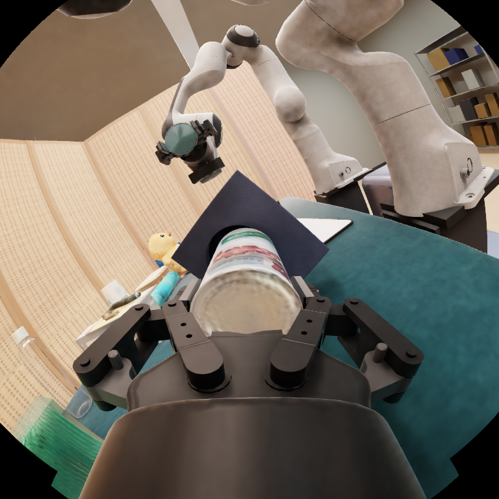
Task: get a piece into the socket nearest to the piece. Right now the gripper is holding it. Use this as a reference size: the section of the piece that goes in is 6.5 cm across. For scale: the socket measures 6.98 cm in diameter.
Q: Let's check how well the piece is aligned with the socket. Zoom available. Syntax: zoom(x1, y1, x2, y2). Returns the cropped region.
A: zoom(180, 210, 340, 370)
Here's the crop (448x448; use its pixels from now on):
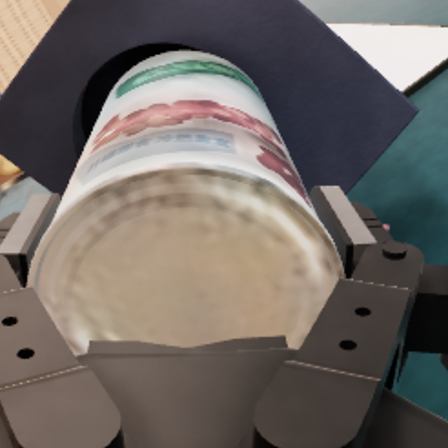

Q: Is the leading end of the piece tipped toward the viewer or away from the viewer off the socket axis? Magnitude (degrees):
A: Toward, 1°

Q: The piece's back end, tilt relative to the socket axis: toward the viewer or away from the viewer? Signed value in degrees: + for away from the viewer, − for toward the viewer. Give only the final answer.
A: 1

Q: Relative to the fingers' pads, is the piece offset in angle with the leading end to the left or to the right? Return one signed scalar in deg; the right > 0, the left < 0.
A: 0

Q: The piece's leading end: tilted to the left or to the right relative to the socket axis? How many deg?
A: Right, 1°

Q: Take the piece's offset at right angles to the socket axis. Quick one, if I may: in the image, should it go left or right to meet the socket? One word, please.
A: left

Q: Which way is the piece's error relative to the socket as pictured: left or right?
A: Right

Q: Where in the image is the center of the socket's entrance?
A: (163, 133)

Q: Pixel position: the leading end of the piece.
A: (185, 135)

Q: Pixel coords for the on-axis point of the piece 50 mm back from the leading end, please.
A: (186, 188)

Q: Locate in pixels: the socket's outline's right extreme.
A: (254, 133)

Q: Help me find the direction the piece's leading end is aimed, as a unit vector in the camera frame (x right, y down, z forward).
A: [-0.02, -0.28, 0.96]

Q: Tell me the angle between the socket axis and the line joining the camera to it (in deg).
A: 18°

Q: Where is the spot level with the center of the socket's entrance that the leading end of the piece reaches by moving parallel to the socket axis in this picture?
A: (185, 134)

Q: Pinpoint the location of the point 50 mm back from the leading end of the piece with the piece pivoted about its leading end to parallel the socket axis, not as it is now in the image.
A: (188, 186)
